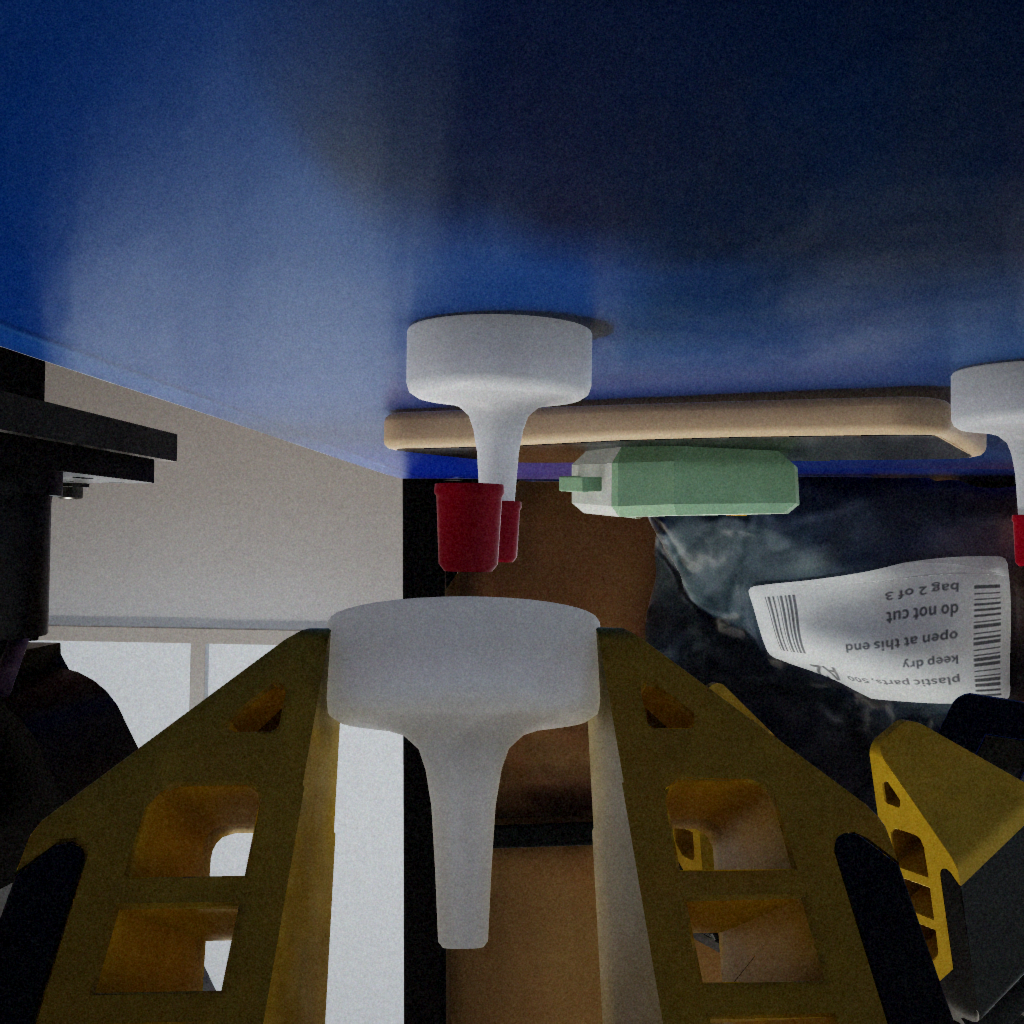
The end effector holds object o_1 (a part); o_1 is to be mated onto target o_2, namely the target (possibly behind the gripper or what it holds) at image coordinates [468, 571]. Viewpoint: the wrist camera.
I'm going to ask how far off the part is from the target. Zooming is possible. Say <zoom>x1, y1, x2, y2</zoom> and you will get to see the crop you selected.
<zoom>350, 480, 710, 840</zoom>
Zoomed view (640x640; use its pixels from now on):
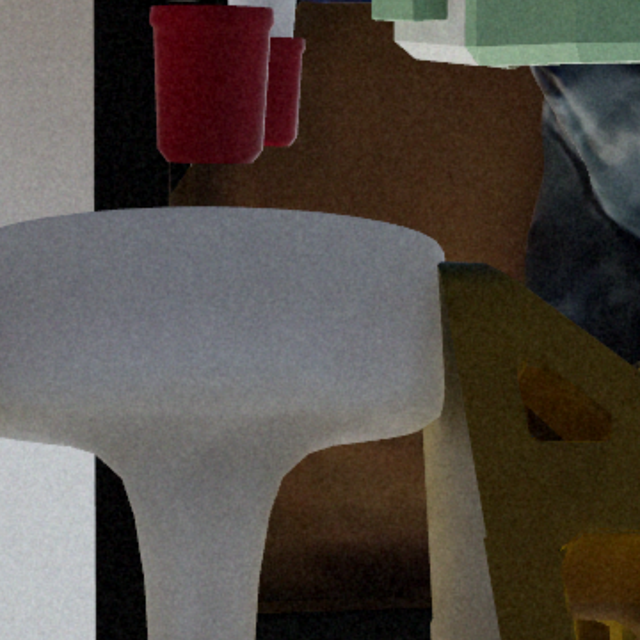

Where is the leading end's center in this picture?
[202, 255]

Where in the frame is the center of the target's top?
[210, 162]

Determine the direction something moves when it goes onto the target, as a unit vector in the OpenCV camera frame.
[0.01, -1.00, 0.02]

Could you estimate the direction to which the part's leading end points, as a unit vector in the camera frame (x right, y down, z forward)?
[-0.01, -0.96, 0.28]

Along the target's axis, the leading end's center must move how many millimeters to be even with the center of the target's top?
6.2 mm

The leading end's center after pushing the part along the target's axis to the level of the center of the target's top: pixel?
[204, 163]

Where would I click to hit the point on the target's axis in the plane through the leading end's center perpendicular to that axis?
[208, 253]

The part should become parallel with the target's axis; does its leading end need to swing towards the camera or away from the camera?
towards

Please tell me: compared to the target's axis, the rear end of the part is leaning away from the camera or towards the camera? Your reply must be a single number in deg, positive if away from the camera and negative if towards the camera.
-15

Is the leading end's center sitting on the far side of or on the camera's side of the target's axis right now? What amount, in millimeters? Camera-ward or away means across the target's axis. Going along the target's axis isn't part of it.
Hard to tell from this view: probably between 14.0 mm to the camera's side and 4.0 mm to the far side. A closer look or another angle would help.

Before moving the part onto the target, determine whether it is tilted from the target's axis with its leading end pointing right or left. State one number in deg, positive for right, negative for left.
-1

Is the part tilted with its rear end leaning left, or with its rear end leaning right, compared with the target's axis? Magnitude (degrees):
right, 1 deg
